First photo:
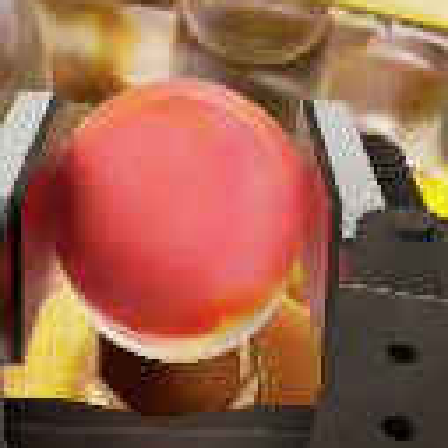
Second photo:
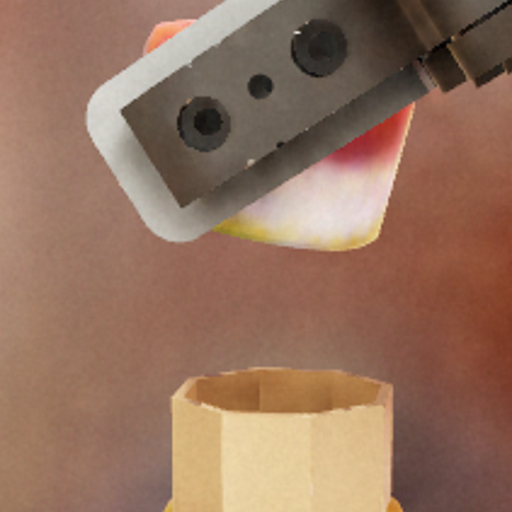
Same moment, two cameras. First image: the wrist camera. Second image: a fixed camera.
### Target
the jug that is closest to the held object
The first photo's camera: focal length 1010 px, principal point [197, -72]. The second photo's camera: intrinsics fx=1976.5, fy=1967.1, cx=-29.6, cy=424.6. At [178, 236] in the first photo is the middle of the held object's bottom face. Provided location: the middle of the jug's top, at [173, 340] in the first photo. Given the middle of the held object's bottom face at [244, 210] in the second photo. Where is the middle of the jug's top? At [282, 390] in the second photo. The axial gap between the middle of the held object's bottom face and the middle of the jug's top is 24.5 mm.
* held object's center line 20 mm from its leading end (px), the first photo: [180, 199]
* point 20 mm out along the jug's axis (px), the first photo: [175, 283]
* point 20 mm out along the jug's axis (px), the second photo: [282, 244]
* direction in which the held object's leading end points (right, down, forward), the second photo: [-0.20, 0.92, 0.34]
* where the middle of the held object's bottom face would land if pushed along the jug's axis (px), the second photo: [244, 388]
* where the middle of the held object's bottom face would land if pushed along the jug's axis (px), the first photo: [175, 309]
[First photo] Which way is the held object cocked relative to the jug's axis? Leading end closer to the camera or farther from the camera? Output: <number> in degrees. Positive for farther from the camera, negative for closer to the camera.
15
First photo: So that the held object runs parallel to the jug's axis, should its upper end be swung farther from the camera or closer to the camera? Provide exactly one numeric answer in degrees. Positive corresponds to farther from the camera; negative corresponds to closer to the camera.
15
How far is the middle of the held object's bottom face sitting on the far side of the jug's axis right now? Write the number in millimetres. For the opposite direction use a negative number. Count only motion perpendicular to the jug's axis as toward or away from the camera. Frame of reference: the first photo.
5.3
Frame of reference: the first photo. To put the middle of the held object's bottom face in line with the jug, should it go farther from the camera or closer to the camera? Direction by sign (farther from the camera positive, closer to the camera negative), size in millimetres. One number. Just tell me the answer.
-5.3
